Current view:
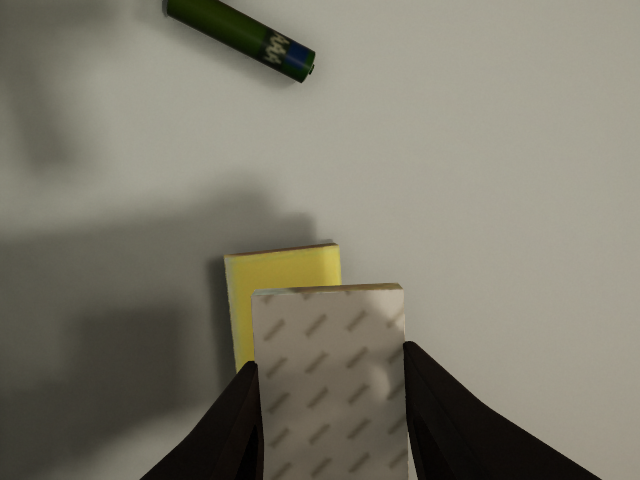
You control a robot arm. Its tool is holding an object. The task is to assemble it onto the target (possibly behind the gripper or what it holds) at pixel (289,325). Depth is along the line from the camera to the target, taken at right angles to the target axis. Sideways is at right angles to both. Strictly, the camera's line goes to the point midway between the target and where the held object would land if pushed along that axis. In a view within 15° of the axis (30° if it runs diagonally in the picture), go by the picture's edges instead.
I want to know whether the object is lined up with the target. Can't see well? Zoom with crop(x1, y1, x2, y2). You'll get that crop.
crop(80, 90, 470, 480)
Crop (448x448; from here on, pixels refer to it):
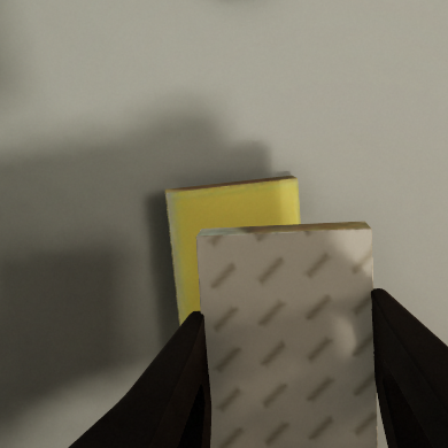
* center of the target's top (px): (240,270)
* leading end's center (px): (288,334)
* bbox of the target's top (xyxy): [165, 180, 308, 361]
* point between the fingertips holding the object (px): (288,321)
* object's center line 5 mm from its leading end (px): (288,343)
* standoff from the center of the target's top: 37.5 mm
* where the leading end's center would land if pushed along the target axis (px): (254,277)
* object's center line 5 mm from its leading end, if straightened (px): (294,344)
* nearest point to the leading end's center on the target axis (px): (270,325)

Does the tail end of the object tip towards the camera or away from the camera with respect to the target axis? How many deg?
9° towards

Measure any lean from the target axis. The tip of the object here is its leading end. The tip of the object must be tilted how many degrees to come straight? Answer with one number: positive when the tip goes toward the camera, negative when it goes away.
+9°

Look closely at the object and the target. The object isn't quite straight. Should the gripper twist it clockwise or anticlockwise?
anticlockwise

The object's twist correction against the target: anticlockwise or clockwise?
The twist correction is anticlockwise.

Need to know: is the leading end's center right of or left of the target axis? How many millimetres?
2.4 mm right

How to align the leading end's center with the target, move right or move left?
left

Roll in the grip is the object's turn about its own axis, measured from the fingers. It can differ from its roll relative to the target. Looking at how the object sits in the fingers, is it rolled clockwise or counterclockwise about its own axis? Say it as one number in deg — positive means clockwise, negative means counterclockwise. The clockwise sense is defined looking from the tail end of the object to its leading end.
1

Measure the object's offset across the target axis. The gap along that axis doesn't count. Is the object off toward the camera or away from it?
away
